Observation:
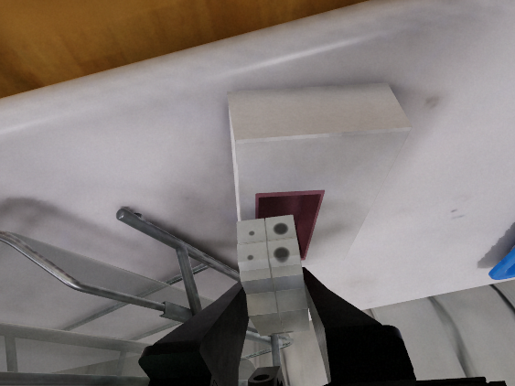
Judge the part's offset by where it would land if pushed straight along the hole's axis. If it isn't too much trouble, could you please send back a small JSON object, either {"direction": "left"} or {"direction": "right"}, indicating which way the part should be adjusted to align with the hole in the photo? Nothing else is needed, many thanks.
{"direction": "right"}

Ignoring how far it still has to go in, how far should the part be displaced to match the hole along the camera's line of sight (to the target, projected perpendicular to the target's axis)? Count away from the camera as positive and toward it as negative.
+3.6 mm

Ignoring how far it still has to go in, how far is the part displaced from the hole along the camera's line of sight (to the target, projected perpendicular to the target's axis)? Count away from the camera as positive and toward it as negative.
-3.6 mm

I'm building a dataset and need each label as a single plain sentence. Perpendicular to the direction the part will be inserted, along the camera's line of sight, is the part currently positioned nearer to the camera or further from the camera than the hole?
It is positioned nearer to the camera.

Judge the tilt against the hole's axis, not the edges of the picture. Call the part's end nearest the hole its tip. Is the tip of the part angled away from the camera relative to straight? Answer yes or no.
yes

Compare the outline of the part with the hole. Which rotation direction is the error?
Counterclockwise

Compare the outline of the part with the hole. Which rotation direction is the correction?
Clockwise

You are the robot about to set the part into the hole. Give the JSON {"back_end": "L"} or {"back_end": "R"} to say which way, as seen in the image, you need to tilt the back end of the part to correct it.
{"back_end": "R"}

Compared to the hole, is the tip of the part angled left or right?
Right.

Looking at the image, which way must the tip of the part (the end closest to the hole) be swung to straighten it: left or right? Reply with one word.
left
